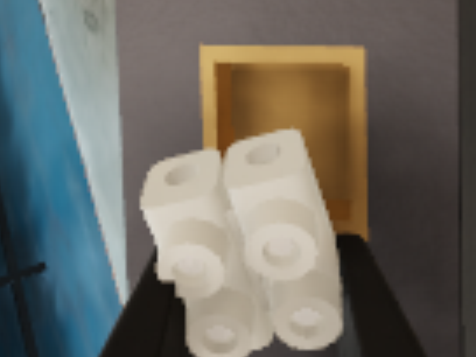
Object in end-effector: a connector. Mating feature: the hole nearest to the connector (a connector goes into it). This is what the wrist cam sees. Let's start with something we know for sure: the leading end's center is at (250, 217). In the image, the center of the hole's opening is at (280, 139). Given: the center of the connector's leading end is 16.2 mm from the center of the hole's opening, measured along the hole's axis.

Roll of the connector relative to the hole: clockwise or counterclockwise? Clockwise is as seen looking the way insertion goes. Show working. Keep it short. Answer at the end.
Across its leading end, its midline runs from (181, 232) to (323, 200)
Matched to the hole, that would run from (177, 218) to (326, 215)
So it's rolled about 14° counterclockwise
Answer: Counterclockwise
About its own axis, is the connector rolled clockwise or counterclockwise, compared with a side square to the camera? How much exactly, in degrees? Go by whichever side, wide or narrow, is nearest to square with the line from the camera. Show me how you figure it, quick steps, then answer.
Across its leading end, its midline runs from (181, 232) to (323, 200)
Square to the camera, that would run from (177, 213) to (325, 220)
So it's rolled about 18° counterclockwise
Answer: Counterclockwise, 18°
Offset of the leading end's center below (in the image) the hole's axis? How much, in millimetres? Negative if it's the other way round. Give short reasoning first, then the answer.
Leading end at (250, 217), hole at (280, 139)
Gap along the axis ≈ 16.2 mm
Pushed straight in, it lands at (278, 178)
Its miss has a component of 39.0 px toward the bottom of the picture
Scale that way ≈ 6.04 px/mm
Offset = 39.0 / 6.04 = 6.5 mm
Answer: 6.5
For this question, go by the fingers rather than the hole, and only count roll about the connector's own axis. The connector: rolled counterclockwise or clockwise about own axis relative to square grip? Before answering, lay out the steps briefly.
Across its leading end, its midline runs from (181, 232) to (323, 200)
Square in the fingers, that would run from (177, 217) to (326, 216)
So it's rolled about 15° counterclockwise
Answer: Counterclockwise
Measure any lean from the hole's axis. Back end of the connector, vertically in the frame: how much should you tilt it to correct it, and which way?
14°, up
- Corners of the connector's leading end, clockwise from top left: (152, 162), (298, 126), (346, 269), (208, 297)
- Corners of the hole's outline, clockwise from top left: (214, 61), (348, 64), (351, 222), (219, 206)
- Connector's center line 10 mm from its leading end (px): (249, 269)
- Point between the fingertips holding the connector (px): (261, 257)
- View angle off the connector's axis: 37°
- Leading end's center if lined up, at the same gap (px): (252, 171)
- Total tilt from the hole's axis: 21°
